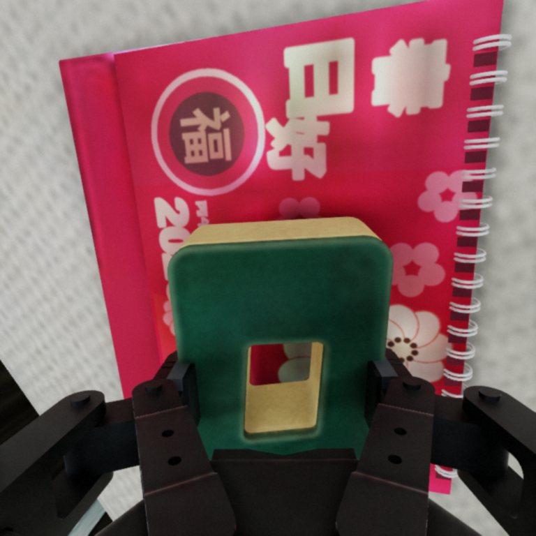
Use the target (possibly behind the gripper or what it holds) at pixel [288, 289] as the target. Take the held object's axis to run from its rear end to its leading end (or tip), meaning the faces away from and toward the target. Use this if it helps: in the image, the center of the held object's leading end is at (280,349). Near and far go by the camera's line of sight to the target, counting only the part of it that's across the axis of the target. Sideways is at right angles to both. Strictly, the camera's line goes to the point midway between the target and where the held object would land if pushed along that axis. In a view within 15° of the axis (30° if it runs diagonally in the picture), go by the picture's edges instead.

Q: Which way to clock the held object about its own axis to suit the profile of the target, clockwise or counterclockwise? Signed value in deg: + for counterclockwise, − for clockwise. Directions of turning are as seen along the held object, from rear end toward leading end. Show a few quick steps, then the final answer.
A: Across its leading end, its midline runs from (200,350) to (361,348)
Matched to the target, that would run from (200,353) to (361,345)
So it's rolled about 2° clockwise
=> +2
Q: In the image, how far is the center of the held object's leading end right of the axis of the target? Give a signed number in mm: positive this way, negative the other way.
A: +8.7
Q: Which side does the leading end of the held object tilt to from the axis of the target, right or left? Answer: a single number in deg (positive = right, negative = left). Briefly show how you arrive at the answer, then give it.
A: Leading end at (280,349)
30 mm back along its center line: (281,395)
If it were straight, that would be at (260,392)
The difference has a component of 20.0 px right
At about 2.88 px/mm, that's 20.0 / 2.88 = 6.9 mm
Its rear end leans asin(6.9 / 30) = 13° that way, so its leading end points left
=> -13
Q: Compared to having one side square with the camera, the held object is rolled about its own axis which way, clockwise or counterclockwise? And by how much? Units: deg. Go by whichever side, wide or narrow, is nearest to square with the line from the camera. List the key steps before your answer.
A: Across its leading end, its midline runs from (200,350) to (361,348)
Square to the camera, that would run from (200,351) to (361,347)
So it's rolled about 0°
=> 0°
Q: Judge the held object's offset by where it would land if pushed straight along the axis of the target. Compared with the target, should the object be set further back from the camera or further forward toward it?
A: Further forward
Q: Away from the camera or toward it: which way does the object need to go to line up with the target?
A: toward
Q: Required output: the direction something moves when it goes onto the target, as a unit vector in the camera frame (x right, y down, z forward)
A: [0.26, -0.31, 0.91]
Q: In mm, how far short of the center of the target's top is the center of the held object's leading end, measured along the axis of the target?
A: 19.0 mm
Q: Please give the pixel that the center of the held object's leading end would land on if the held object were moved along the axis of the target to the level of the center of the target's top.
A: (289,329)
